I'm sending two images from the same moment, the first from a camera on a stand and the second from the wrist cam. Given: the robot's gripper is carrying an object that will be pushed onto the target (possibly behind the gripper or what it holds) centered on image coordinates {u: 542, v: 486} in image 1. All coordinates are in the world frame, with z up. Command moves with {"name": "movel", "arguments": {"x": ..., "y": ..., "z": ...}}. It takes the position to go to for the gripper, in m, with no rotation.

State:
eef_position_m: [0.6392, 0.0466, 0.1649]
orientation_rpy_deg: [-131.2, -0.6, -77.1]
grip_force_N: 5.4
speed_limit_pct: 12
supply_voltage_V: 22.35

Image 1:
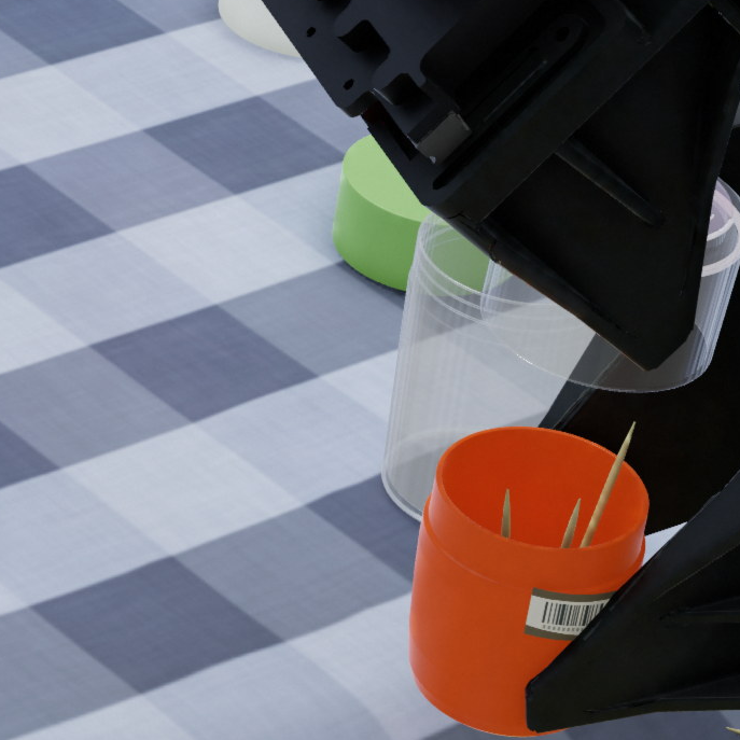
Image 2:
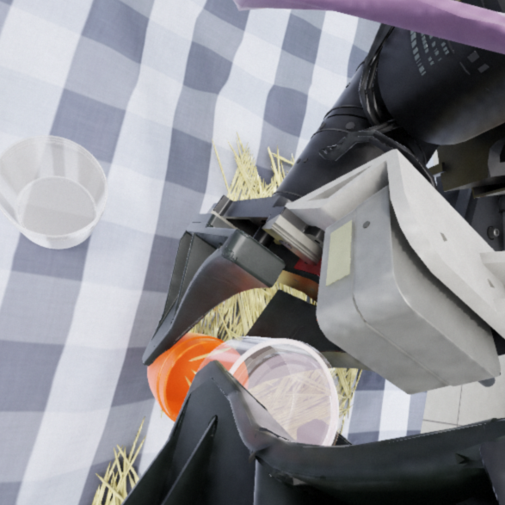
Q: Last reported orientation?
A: [-131.2, -0.6, -77.1]

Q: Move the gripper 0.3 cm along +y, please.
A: {"name": "movel", "arguments": {"x": 0.6392, "y": 0.0496, "z": 0.1649}}
